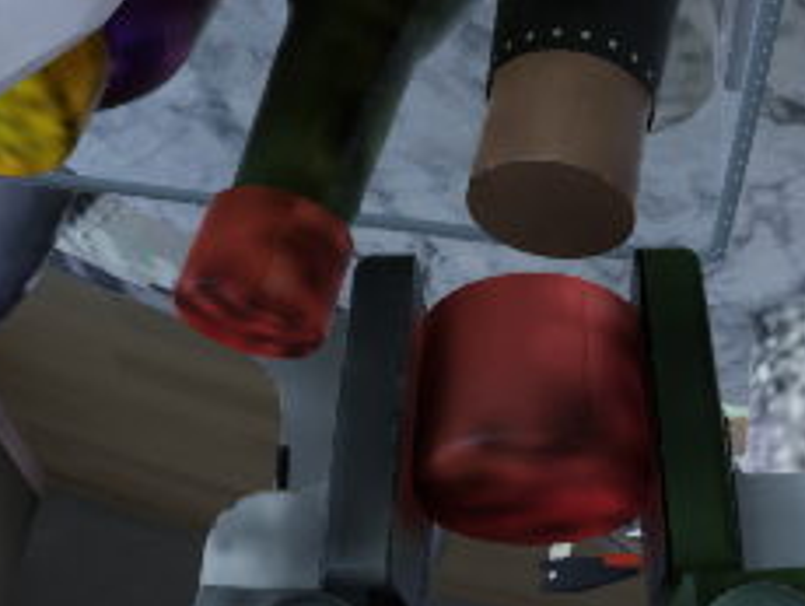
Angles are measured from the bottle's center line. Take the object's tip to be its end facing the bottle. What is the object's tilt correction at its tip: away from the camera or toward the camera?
The tip needs 8.6° toward the camera.

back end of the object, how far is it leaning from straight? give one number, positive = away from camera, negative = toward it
-8.6°

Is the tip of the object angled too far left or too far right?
Too far left
